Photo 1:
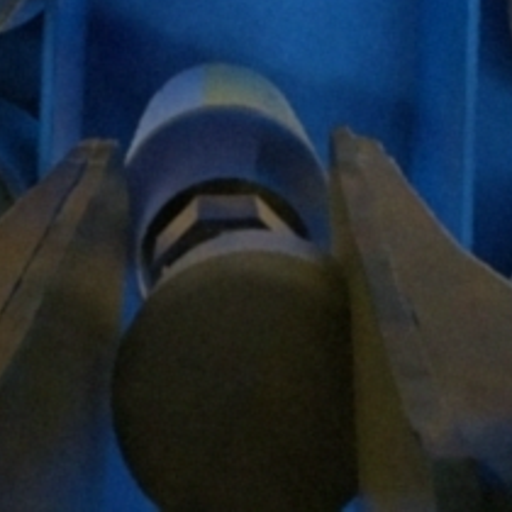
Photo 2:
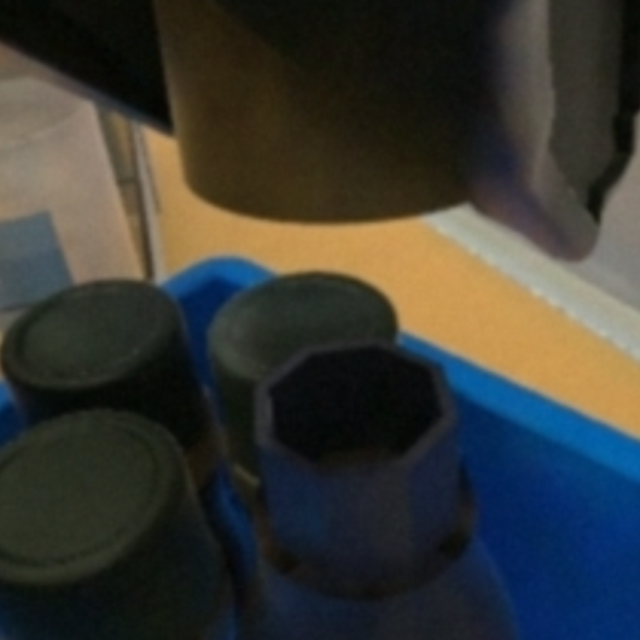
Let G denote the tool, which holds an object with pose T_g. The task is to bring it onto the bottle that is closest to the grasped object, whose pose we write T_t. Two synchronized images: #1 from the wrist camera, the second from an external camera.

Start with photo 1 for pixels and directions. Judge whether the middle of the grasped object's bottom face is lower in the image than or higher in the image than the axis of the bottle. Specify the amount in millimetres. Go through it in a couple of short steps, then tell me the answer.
Leading end at (256, 356), bottle at (228, 294)
Gap along the axis ≈ 27.0 mm
Pushed straight on, it lands at (248, 290)
Its miss has a component of 3.8 px toward the top of the picture
Scale that way ≈ 7.73 px/mm
Offset = 3.8 / 7.73 = 0.5 mm
Final answer: higher, 0.5 mm
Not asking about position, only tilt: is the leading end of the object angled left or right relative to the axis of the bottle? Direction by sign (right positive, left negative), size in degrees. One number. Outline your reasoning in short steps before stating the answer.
Leading end at (256, 356)
10 mm back along its center line: (254, 376)
If it were straight, that would be at (260, 387)
The difference has a component of 6.1 px left
At about 9.9 px/mm, that's 6.1 / 9.9 = 0.6 mm
Its rear end leans asin(0.6 / 10) = 3° that way, so its leading end points right
Final answer: 3
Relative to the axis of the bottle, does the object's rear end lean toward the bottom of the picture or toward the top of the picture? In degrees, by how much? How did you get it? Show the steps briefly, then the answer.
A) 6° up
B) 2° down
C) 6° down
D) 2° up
Leading end at (256, 356)
10 mm back along its center line: (254, 376)
If it were straight, that would be at (260, 387)
The difference has a component of 10.7 px toward the top of the picture
At about 9.97 px/mm, that's 10.7 / 9.97 = 1.1 mm
Its rear end leans asin(1.1 / 10) = 6° that way, so its leading end points toward the bottom of the picture
Final answer: A
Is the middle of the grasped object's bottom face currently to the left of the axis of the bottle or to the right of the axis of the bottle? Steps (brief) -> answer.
Leading end at (256, 356), bottle at (228, 294)
Gap along the axis ≈ 27.0 mm
Pushed straight on, it lands at (248, 290)
Its miss has a component of 20.0 px right
Scale that way ≈ 7.69 px/mm
Offset = 20.0 / 7.69 = 2.6 mm
Final answer: right
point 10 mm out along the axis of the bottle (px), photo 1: (229, 316)
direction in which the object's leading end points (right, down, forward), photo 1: [-0.03, 0.13, 0.99]
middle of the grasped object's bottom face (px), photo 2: (355, 157)
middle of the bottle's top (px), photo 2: (352, 401)
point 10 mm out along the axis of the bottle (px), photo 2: (343, 322)
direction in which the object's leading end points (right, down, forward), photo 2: [0.09, 0.86, 0.51]
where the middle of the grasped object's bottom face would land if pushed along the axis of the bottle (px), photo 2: (375, 409)
